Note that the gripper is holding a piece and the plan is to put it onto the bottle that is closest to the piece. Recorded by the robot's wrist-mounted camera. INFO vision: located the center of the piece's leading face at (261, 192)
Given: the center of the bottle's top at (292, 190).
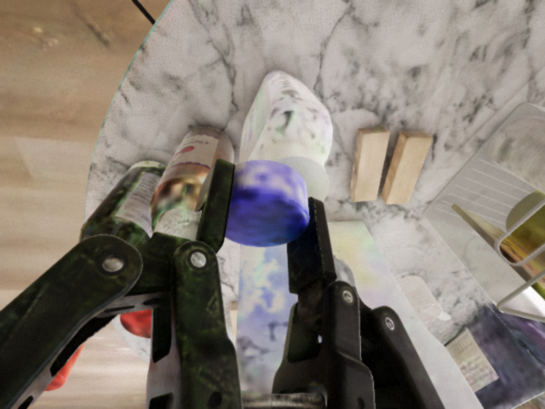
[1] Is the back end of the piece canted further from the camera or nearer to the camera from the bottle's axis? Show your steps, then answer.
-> Leading end at (261, 192)
10 mm back along its center line: (260, 210)
If it were straight, that would be at (262, 205)
The difference has a component of 5.7 px further from the camera
At about 1.96 px/mm, that's 5.7 / 1.96 = 2.9 mm
Its back end leans asin(2.9 / 10) = 17° that way, so its leading end points nearer to the camera
Final answer: further
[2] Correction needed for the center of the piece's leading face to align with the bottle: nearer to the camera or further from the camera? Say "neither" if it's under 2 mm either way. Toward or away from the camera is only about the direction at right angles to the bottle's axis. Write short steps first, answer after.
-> Leading end at (261, 192), bottle at (292, 190)
Gap along the axis ≈ 8.7 mm
Pushed straight on, it lands at (261, 182)
Its miss has a component of 12.5 px nearer to the camera
Scale that way ≈ 1.8 px/mm
Offset = 12.5 / 1.8 = 6.9 mm
Final answer: further
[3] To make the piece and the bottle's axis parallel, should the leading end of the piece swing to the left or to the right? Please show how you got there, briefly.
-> Leading end at (261, 192)
10 mm back along its center line: (260, 210)
If it were straight, that would be at (262, 205)
The difference has a component of 2.6 px to the left
At about 2.41 px/mm, that's 2.6 / 2.41 = 1.1 mm
Its back end leans asin(1.1 / 10) = 6° that way, so its leading end points to the right
Final answer: left
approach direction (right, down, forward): [-0.06, -0.57, 0.82]
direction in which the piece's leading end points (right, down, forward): [0.02, -0.80, 0.61]
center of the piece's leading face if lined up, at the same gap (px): (294, 200)
